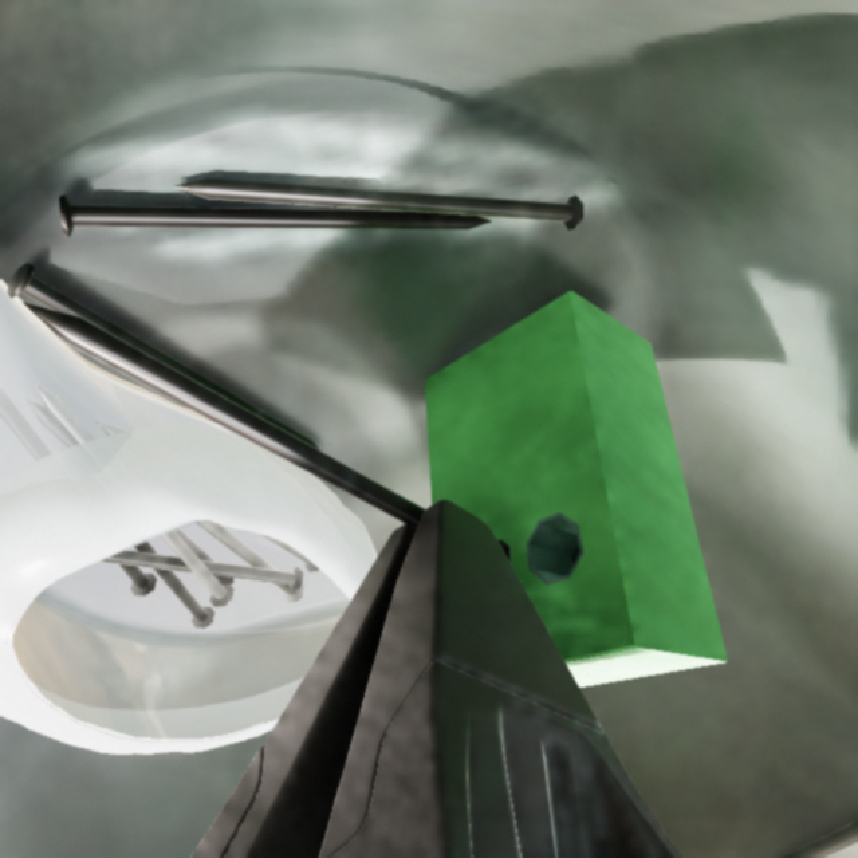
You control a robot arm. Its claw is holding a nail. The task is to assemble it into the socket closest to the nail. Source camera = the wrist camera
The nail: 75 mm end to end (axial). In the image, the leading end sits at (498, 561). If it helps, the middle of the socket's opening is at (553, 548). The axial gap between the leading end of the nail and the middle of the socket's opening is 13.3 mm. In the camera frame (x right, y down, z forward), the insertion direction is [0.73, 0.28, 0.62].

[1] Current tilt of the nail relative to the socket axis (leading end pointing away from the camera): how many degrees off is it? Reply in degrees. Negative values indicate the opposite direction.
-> -4

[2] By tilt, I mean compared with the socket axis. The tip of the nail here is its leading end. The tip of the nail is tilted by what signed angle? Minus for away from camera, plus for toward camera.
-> +4°

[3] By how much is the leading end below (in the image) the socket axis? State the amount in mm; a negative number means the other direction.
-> 4.4

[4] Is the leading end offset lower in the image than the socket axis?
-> Yes

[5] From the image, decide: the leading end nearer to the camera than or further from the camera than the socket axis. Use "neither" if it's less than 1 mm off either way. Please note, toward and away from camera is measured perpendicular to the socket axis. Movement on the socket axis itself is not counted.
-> neither

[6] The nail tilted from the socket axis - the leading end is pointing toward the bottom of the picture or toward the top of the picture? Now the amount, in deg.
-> 11 degrees down

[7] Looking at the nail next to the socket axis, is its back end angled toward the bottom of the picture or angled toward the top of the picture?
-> Up
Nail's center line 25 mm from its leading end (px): (381, 497)
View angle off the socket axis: 39 degrees
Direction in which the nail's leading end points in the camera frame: [0.72, 0.46, 0.52]
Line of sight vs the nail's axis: 48 degrees
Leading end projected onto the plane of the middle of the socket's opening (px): (549, 573)
